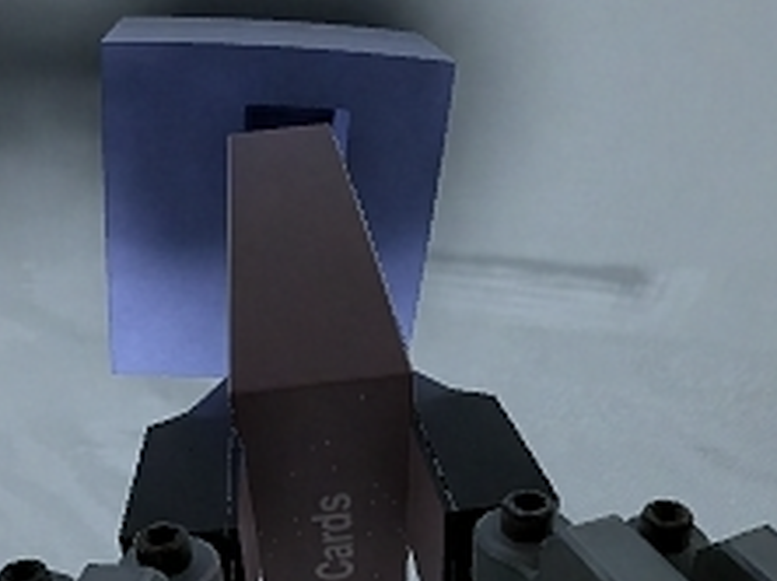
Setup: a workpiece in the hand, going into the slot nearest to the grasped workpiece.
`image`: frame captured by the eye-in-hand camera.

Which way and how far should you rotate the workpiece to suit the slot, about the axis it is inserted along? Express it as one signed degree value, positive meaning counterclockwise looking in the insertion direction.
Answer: -10°
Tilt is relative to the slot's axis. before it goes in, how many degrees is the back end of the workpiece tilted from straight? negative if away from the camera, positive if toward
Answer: -3°
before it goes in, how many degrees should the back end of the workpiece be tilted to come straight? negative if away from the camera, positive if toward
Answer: +3°
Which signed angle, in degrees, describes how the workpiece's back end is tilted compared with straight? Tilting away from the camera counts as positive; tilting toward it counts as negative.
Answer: +3°
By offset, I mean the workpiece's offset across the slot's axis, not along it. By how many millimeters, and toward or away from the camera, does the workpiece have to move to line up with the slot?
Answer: 5 mm away from the camera.
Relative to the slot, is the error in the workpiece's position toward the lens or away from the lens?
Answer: Toward the lens
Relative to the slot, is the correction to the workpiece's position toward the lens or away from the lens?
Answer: Away from the lens
